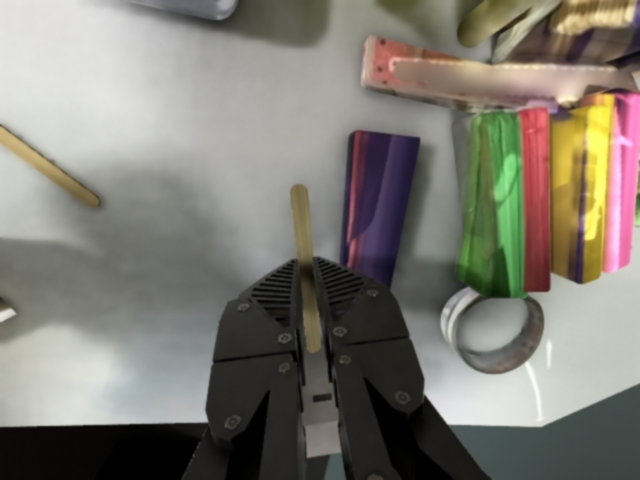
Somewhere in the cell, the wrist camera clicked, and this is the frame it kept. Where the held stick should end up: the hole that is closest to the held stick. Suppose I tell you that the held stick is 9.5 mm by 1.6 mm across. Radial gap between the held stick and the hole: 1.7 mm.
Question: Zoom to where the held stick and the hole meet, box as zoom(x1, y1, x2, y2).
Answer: zoom(250, 290, 370, 410)
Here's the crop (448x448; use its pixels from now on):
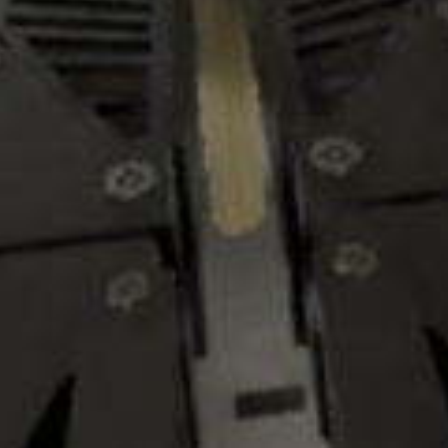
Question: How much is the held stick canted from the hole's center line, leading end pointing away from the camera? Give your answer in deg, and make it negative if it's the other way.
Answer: 1
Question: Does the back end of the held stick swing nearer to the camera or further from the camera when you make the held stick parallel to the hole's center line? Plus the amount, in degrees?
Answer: 1 degree further
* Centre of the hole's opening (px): [270, 401]
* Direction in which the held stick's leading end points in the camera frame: [0.07, 0.95, 0.31]
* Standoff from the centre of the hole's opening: 31 mm
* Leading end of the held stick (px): [241, 229]
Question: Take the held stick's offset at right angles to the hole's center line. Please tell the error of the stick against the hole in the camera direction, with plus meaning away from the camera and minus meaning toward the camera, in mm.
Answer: +8 mm
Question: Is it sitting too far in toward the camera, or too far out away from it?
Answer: Too far out away from it
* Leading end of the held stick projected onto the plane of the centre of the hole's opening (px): [256, 363]
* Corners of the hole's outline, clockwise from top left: [234, 394], [303, 384], [307, 409], [235, 420]
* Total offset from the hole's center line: 8 mm
